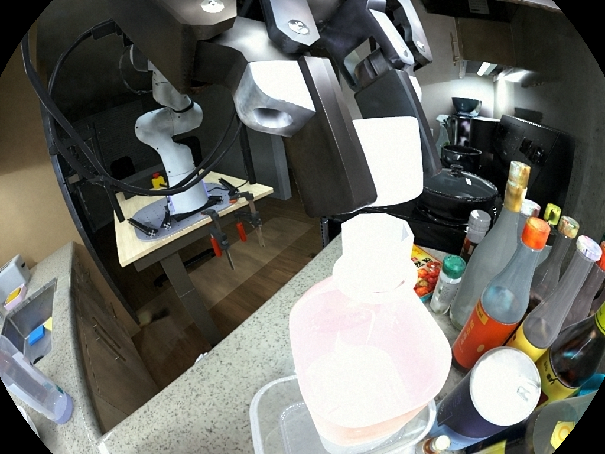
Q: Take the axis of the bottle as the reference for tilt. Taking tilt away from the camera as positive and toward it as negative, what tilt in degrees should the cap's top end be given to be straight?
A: -5°

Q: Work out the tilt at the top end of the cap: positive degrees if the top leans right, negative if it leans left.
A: -3°

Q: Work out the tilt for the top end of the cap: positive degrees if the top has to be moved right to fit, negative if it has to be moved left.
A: +3°

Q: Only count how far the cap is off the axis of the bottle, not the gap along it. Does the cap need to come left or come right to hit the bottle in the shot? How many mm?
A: Right, 2 mm

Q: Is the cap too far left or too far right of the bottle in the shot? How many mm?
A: Left, 2 mm

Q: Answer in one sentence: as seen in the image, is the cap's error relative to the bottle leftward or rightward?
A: Its error is leftward.
